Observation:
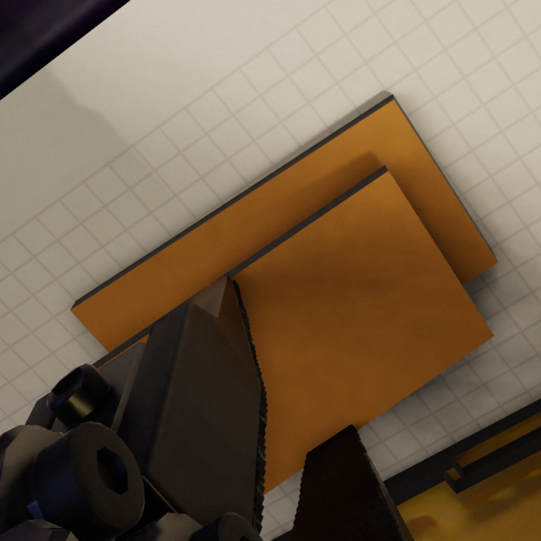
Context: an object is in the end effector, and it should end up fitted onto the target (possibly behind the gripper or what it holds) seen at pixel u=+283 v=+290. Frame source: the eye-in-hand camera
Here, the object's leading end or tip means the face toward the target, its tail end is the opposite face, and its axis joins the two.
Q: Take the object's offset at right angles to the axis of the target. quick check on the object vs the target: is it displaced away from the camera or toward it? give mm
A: away from the camera, 8.8 mm
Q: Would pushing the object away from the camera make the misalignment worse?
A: Yes
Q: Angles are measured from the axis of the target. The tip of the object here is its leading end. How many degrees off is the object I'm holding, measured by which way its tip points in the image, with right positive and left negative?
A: -6°
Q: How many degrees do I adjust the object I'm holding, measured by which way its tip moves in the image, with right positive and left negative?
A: 6°
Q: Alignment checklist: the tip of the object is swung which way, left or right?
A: left
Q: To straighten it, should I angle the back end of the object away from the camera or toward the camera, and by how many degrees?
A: Away from the camera, 6 degrees
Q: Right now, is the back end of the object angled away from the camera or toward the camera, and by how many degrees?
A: Toward the camera, 6 degrees
